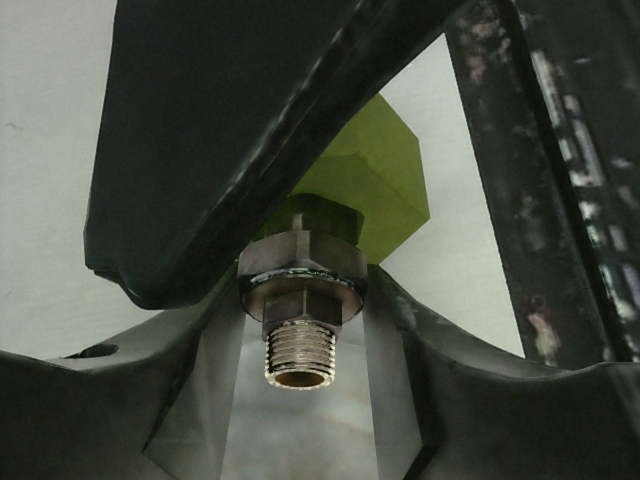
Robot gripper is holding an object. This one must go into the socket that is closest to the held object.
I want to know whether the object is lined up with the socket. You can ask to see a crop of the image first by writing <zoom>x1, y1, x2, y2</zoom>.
<zoom>200, 50, 580, 430</zoom>
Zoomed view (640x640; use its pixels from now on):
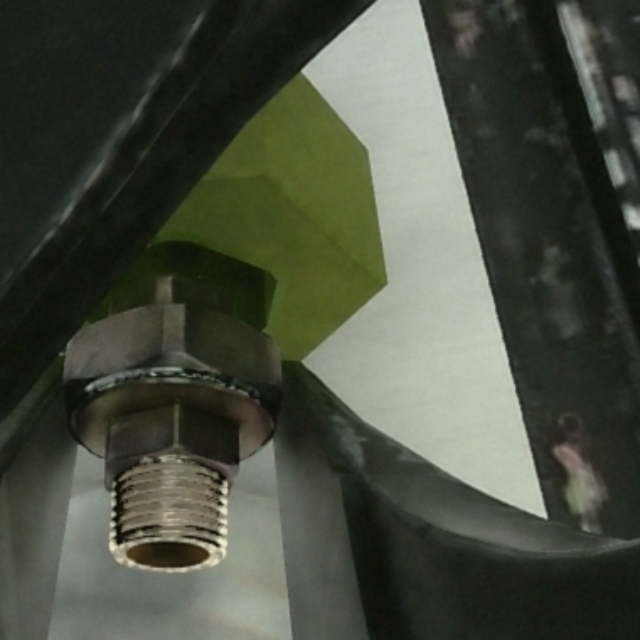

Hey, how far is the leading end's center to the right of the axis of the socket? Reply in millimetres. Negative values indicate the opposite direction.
-0.5

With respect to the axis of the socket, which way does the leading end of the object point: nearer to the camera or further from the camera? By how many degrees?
further, 6.3°

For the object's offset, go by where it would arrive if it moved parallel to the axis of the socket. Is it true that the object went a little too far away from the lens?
No

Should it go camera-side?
No.

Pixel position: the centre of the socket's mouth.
(178, 302)

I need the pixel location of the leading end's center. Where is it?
(175, 310)

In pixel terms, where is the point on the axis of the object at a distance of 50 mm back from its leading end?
(168, 546)

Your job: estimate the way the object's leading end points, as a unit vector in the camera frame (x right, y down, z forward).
[0.00, -0.80, 0.60]

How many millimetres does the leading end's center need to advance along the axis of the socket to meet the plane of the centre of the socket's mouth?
4.4 mm

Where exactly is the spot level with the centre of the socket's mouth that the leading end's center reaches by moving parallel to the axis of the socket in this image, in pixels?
(176, 292)
